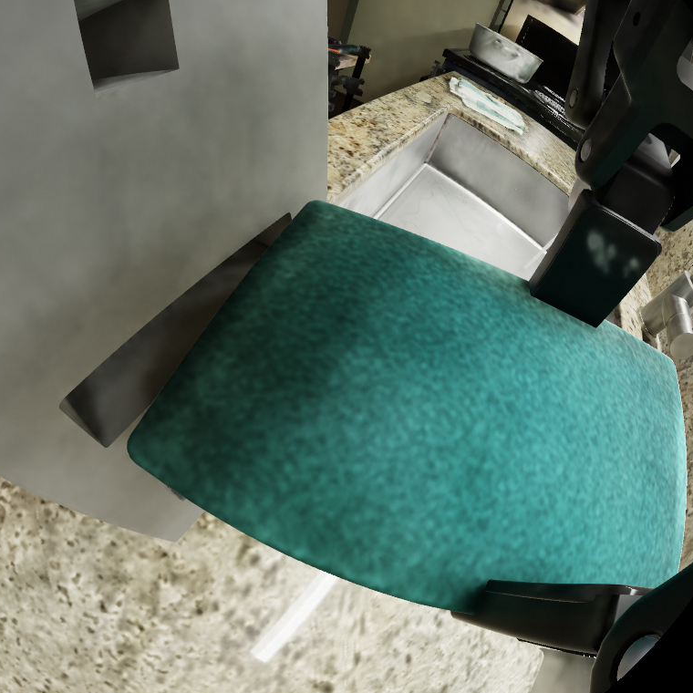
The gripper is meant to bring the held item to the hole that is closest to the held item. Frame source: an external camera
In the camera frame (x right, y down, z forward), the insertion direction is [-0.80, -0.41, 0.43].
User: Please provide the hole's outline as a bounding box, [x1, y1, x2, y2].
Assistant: [64, 218, 298, 444]
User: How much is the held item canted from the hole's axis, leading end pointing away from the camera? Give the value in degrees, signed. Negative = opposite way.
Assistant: -10.2
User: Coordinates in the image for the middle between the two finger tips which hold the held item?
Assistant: (525, 450)
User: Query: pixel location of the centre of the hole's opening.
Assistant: (204, 314)
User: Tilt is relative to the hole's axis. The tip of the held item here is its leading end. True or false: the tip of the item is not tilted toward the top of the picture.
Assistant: True
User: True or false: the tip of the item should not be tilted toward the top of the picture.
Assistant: False
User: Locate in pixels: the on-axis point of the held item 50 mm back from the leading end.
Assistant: (463, 408)
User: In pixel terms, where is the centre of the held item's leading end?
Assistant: (238, 313)
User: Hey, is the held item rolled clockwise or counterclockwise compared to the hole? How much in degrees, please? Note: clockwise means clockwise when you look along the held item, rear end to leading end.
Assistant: counterclockwise, 3.0°
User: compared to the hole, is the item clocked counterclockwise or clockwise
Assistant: counterclockwise
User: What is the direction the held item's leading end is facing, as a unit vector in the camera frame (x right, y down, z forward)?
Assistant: [-0.89, -0.37, 0.26]
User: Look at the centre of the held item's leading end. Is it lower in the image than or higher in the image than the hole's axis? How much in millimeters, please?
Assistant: higher, 4.0 mm
